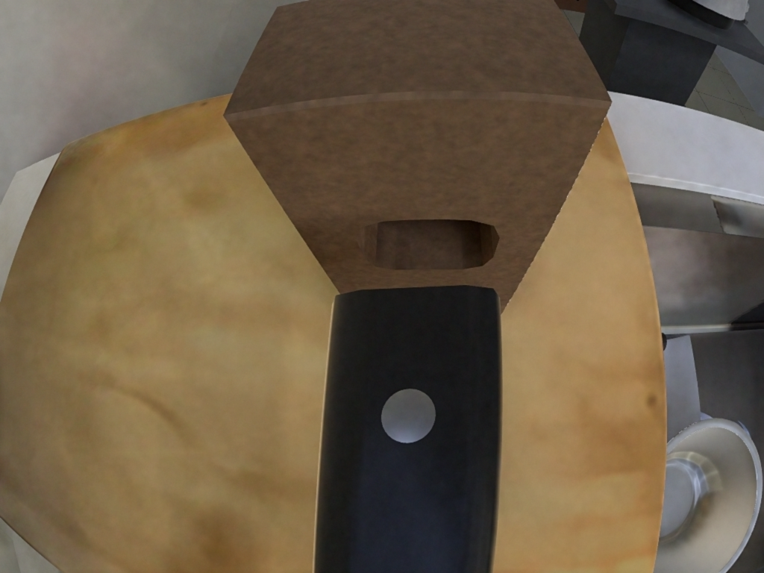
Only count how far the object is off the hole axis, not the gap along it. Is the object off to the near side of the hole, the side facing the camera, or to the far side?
near

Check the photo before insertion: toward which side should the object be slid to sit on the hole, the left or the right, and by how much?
The right, 2.1 mm
